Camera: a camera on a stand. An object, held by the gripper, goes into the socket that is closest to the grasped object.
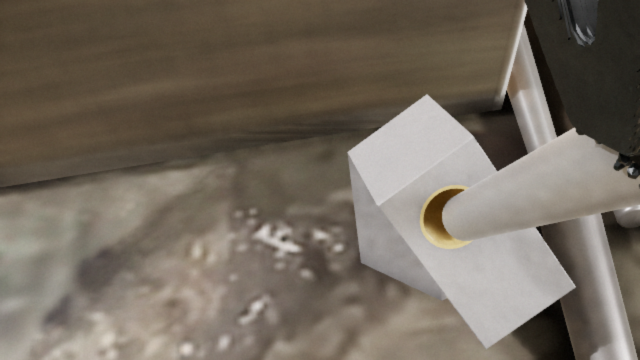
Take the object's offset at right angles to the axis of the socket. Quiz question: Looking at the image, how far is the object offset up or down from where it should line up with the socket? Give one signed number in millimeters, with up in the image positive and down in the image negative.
+3 mm
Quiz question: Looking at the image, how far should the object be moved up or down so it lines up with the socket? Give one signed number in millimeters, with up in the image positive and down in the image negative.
-3 mm
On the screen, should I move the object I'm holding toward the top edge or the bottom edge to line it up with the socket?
bottom
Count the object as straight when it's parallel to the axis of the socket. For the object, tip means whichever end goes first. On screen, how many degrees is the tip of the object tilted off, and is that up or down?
28°, down
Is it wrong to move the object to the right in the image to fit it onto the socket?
No
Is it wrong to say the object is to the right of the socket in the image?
Yes
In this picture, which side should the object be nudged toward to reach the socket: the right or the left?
It should be nudged toward the right.
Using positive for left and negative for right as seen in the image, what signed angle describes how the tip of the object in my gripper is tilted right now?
3°
